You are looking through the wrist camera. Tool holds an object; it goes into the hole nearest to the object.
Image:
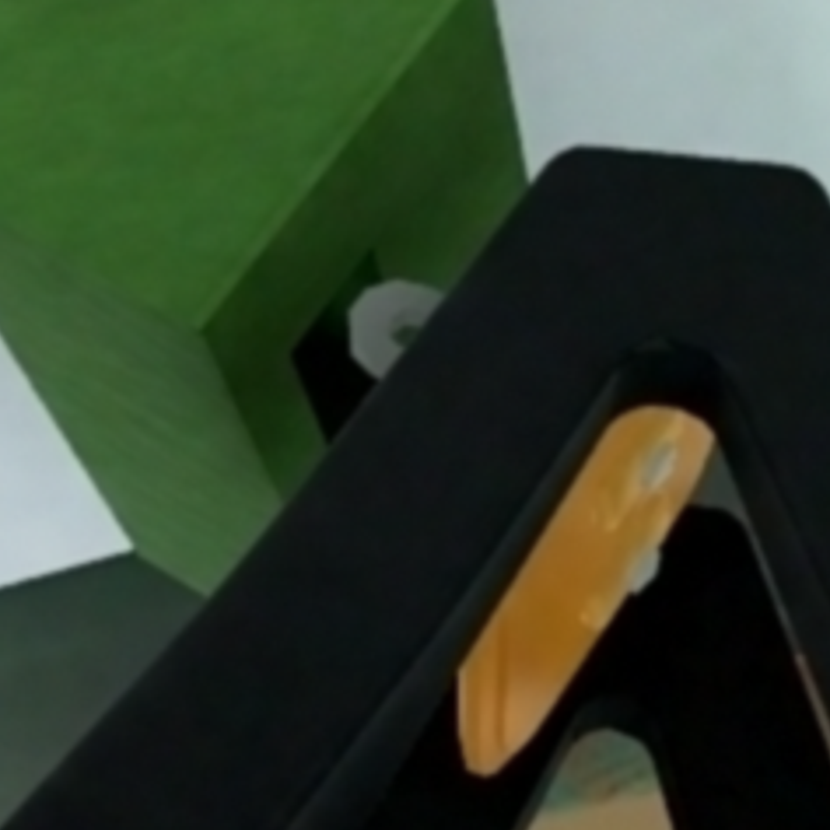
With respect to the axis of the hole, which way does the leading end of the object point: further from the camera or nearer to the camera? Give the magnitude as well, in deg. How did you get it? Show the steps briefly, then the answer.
If it were straight, the object would be seen about 66° from end-on
It's seen about 70° from end-on
Its tail end leans 70 - 66 = 4° further from the camera, so its leading end points nearer to the camera
Final answer: nearer, 4 degrees

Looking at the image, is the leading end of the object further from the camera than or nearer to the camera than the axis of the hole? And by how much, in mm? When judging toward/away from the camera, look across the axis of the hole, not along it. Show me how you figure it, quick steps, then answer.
Leading end at [361, 366], hole at [354, 366]
Gap along the axis ≈ 4.8 mm
Pushed straight in, it lands at [299, 332]
Its miss has a component of 64.4 px nearer to the camera
Scale that way ≈ 6.62 px/mm
Offset = 64.4 / 6.62 = 9.7 mm
Final answer: nearer, 9.7 mm

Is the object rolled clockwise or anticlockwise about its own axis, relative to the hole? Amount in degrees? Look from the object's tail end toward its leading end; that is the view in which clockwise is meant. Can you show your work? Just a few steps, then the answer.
Across its leading end, its midline runs from [338, 396] to [384, 337]
Matched to the hole, that would run from [338, 398] to [384, 334]
So it's rolled about 8° clockwise
Final answer: clockwise, 8 degrees

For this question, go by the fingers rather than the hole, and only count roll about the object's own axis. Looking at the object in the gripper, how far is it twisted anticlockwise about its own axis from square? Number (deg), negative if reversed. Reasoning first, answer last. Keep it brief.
Across its leading end, its midline runs from [338, 396] to [384, 337]
Square in the fingers, that would run from [338, 395] to [384, 337]
So it's rolled about 1° anticlockwise
Final answer: +1

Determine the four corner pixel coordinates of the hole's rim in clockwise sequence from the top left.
[371, 245], [412, 377], [339, 476], [289, 353]

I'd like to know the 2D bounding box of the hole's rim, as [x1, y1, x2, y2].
[289, 245, 412, 476]

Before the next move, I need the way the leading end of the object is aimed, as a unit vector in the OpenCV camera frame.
[-0.84, -0.45, 0.30]

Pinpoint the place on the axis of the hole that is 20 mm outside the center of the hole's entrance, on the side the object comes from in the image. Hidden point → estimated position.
[610, 503]

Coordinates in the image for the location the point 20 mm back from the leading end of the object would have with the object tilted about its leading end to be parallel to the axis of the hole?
[638, 515]

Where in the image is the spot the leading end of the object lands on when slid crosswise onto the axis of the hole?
[413, 397]
